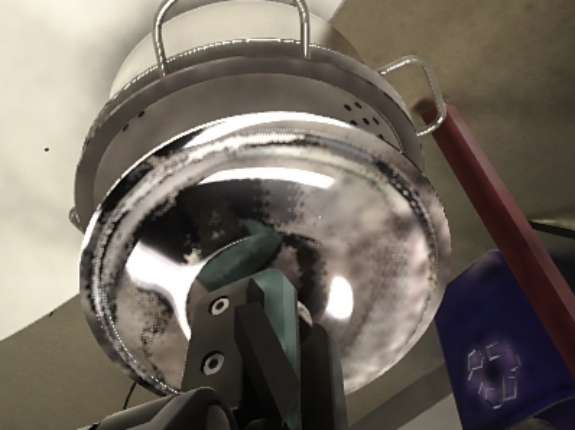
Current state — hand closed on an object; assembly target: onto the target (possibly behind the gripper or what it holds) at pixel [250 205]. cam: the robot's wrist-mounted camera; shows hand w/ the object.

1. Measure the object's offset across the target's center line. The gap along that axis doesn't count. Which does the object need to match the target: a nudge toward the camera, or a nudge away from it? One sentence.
It needs a nudge toward the camera.

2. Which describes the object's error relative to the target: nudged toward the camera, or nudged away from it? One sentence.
It's nudged away from the camera.

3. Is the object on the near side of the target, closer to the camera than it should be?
No

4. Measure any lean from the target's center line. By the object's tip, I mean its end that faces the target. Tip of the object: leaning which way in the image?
Left

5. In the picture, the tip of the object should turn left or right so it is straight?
right

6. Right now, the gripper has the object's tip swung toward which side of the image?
Left

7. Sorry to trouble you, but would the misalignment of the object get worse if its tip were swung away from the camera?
Yes

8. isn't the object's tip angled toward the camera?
no

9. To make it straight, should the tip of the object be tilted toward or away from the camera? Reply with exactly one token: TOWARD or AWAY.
TOWARD

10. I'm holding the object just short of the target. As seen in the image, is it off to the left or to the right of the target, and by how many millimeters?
To the right, 1.4 mm

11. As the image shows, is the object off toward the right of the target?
Yes
